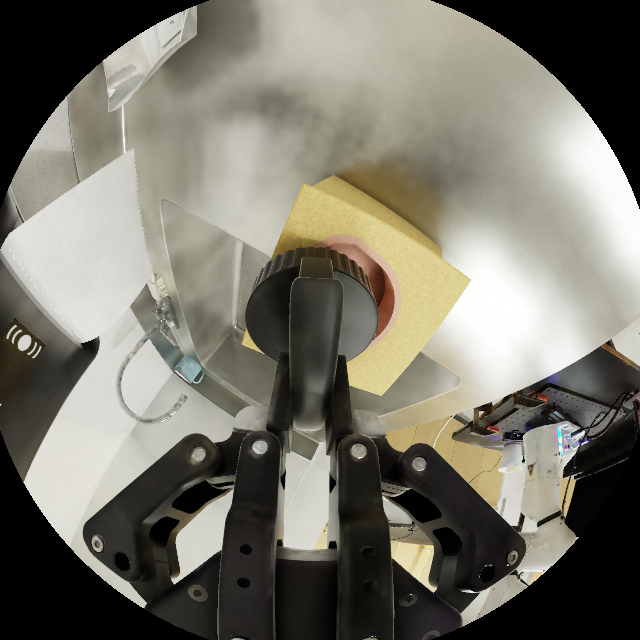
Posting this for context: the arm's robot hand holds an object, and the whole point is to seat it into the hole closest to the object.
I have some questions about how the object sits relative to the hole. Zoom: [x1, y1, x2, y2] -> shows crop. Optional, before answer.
[180, 180, 450, 450]
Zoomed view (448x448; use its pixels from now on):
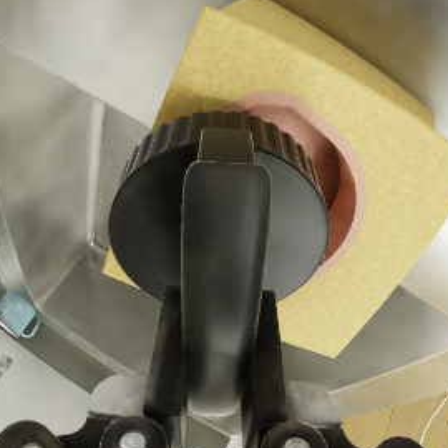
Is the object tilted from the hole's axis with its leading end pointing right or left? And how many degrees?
3° left
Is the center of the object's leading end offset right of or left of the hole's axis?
Left
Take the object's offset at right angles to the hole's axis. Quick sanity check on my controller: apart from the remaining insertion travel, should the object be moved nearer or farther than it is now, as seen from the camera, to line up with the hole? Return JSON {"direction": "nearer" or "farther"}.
{"direction": "farther"}
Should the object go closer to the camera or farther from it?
Farther
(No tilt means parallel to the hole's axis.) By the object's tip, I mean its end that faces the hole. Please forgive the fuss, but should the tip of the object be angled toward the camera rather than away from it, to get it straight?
No
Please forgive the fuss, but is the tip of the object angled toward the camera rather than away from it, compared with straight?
Yes
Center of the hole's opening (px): (262, 209)
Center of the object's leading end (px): (219, 203)
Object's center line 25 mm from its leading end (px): (217, 252)
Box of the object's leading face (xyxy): [120, 110, 319, 273]
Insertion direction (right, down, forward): [0.04, -0.50, 0.87]
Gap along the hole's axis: 7 mm
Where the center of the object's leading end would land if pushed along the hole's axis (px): (220, 195)
